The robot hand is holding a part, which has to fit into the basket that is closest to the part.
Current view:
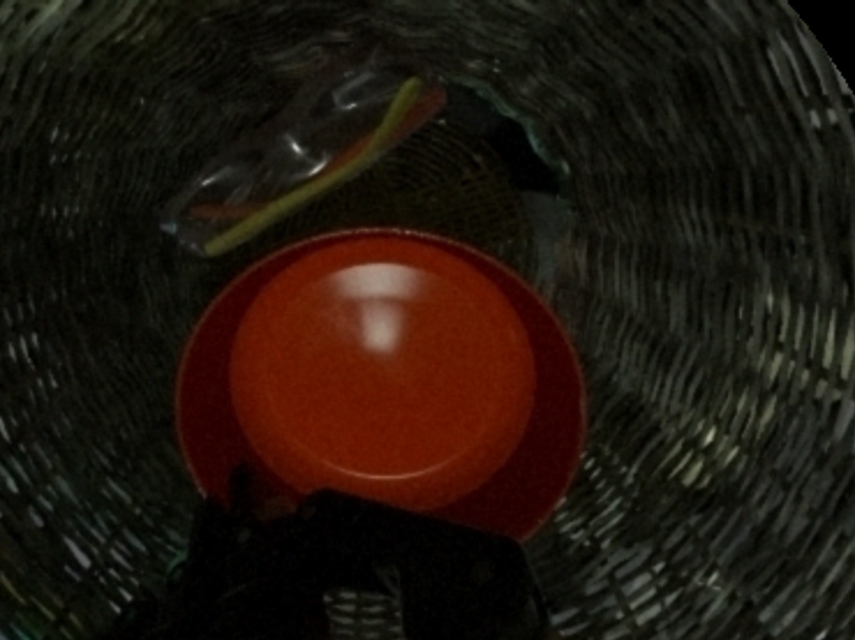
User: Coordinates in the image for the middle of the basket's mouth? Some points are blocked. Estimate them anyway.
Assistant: (379, 286)
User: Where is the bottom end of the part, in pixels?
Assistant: (382, 379)
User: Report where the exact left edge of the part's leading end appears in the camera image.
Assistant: (256, 377)
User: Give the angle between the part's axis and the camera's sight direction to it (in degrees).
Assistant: 25.6 degrees
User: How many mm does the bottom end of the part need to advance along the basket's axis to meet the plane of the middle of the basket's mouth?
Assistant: Hard to tell from this far: roughly 0 to 16 mm. A closer look would settle it.
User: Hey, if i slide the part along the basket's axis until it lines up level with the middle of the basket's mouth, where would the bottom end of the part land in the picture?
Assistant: (382, 370)
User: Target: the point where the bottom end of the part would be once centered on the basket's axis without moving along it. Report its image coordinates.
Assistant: (379, 293)
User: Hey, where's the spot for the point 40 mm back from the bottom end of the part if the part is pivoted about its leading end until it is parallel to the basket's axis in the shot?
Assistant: (381, 448)
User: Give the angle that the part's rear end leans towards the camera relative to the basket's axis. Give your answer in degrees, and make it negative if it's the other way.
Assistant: 3.6
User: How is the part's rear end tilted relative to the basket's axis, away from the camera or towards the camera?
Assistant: Towards
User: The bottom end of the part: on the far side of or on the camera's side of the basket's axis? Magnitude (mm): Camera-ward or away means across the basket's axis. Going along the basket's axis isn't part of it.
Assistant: Far side, 32 mm
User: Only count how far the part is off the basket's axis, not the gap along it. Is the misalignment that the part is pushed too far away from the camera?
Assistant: Yes
